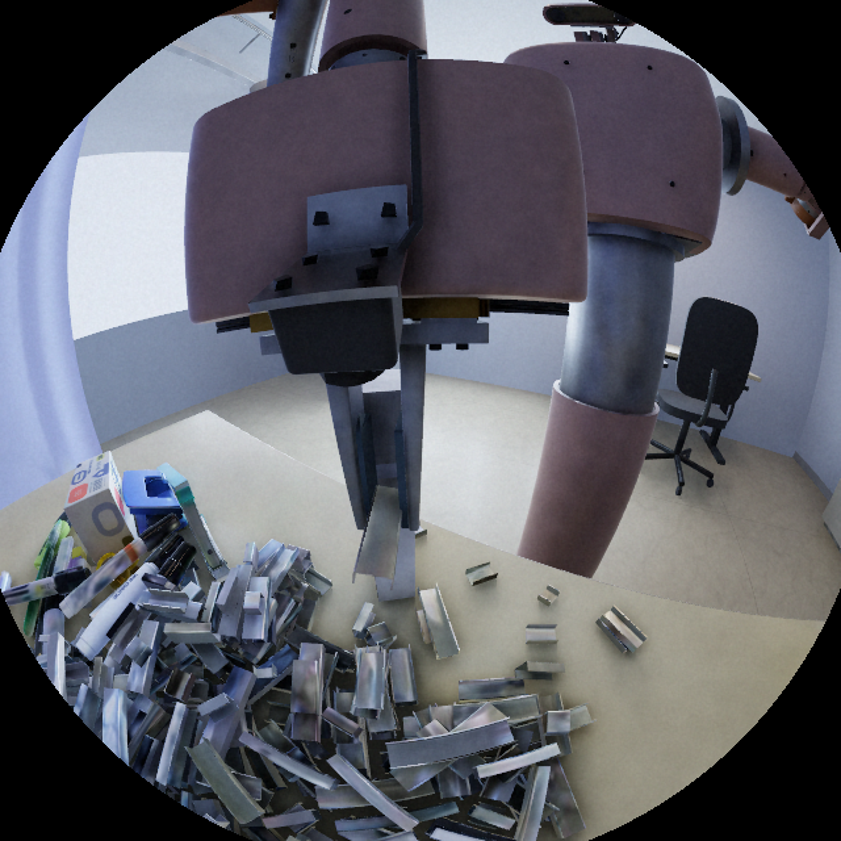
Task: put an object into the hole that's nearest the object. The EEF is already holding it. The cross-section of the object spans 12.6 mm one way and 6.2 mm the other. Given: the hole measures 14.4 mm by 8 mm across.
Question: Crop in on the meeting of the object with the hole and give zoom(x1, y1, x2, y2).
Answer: zoom(300, 430, 460, 590)
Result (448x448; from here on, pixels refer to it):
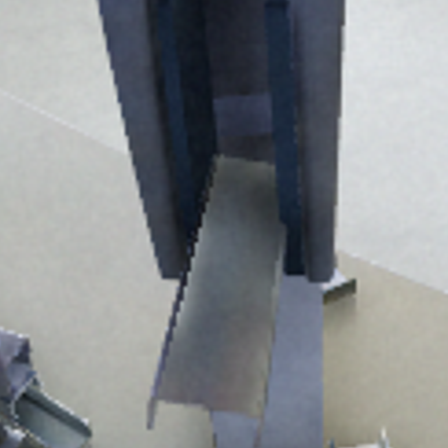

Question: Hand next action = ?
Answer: Swing the object's back end 13.3 degrees right and 4.4 degrees to the far side, pivoting on its leading end. Twist it 9.7 degrees counterclockwise, as seen from its back end. Shift the object 2.7 mm right. Then guide it straight in.

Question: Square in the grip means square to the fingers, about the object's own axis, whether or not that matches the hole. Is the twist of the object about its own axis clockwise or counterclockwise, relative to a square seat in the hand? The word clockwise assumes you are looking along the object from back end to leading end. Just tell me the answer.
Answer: clockwise
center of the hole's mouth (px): (254, 114)
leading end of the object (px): (251, 177)
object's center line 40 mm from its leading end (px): (215, 368)
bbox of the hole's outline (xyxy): [210, 90, 296, 138]
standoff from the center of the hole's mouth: 16.5 mm
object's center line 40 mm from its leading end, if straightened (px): (298, 373)
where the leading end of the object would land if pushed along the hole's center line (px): (239, 120)
